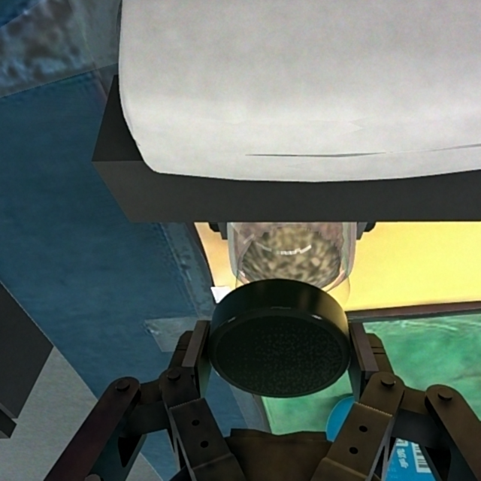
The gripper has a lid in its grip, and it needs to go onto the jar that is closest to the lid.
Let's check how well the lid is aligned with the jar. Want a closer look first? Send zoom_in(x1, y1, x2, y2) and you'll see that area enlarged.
zoom_in(180, 210, 370, 400)
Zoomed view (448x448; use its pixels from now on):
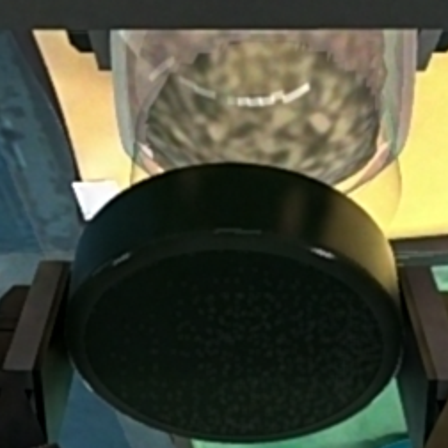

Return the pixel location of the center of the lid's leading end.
(232, 277)

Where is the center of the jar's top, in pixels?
(262, 159)

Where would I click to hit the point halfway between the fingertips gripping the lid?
(232, 302)

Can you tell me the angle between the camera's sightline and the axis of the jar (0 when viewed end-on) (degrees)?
45

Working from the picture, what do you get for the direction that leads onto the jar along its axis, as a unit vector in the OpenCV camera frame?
[0.07, -0.64, 0.76]

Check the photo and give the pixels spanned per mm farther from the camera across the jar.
3.1

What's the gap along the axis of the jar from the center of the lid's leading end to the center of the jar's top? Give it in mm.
34 mm

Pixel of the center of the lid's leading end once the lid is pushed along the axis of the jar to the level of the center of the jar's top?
(232, 160)

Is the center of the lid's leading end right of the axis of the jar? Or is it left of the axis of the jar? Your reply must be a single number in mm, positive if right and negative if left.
-7

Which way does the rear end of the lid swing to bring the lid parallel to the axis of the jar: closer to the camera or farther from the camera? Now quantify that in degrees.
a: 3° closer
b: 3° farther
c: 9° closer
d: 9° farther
b

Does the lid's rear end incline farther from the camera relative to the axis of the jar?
No

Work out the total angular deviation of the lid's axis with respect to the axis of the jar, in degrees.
3
